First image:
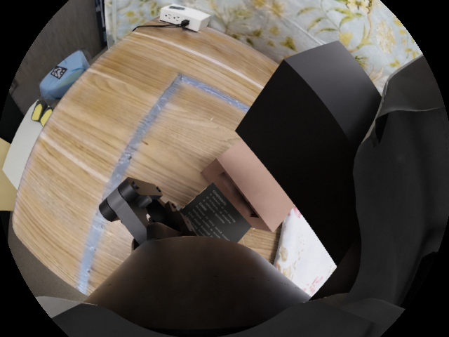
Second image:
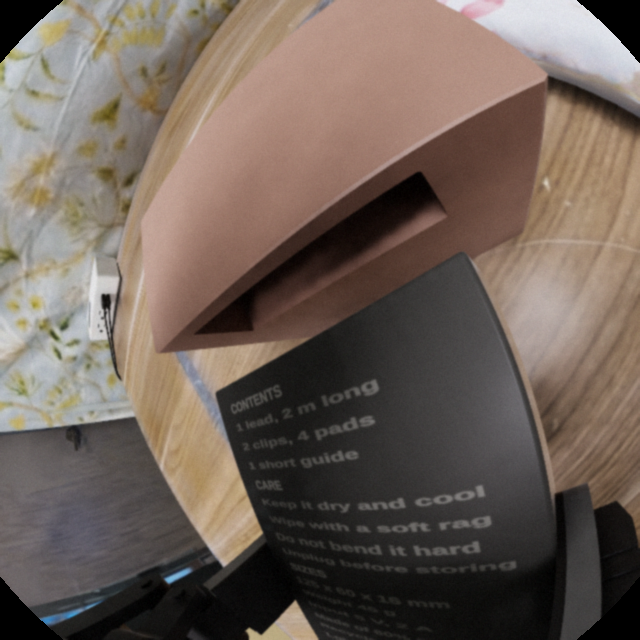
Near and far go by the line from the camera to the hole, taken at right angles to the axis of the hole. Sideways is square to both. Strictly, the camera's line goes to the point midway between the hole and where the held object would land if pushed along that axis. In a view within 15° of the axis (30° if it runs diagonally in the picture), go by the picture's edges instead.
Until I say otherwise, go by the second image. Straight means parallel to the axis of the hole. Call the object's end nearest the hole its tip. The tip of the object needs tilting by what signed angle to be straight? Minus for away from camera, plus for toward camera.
+4°

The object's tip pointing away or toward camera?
away

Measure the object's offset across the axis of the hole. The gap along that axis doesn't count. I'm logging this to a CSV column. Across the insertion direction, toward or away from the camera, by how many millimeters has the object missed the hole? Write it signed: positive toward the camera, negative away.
2.2

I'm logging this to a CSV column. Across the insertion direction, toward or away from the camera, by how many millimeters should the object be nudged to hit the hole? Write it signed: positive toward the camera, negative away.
-2.2

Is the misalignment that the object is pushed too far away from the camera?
No
